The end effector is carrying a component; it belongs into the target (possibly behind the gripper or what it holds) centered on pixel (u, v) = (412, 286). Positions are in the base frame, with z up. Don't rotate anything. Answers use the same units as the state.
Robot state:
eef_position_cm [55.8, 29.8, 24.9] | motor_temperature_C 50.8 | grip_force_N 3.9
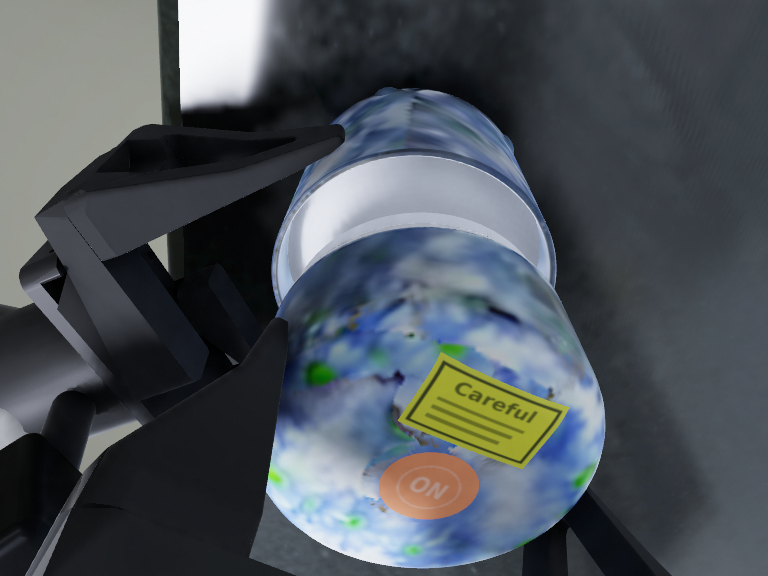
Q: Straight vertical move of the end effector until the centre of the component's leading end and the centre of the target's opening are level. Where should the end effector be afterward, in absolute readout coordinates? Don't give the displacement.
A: [55.8, 29.8, 24.5]
